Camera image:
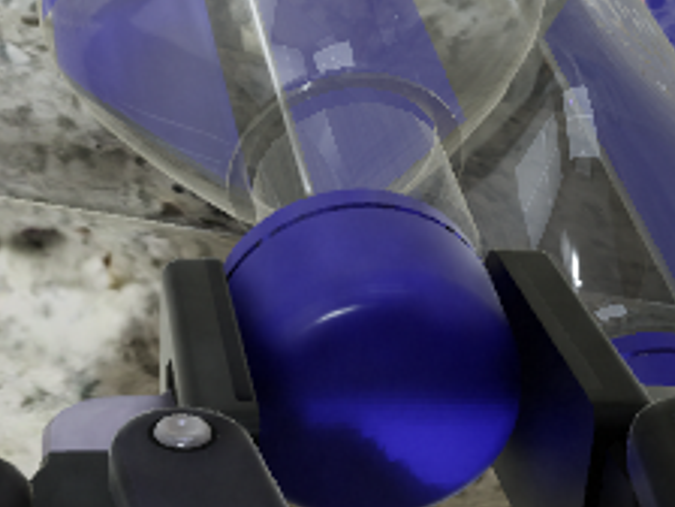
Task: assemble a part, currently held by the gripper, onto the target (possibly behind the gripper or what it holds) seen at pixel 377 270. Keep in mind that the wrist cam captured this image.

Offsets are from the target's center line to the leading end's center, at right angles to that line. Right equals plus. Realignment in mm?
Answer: 4.8 mm
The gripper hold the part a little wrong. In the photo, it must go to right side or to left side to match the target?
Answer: Right side
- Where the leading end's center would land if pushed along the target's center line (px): (317, 212)
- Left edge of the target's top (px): (276, 300)
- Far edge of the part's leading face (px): (380, 415)
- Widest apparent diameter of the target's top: 211 px
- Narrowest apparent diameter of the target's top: 148 px
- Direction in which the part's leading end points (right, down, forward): [-0.01, -0.50, 0.87]
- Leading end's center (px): (346, 310)
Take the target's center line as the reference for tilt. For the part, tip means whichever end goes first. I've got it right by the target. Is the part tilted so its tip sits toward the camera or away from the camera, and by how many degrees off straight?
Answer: Tip away from the camera, 12°
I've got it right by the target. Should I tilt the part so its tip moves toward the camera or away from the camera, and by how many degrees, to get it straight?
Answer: Tip toward the camera, 12°
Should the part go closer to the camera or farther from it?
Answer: Farther
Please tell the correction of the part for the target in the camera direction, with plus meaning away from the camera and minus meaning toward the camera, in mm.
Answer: +12.2 mm
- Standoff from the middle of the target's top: 0.0170 m
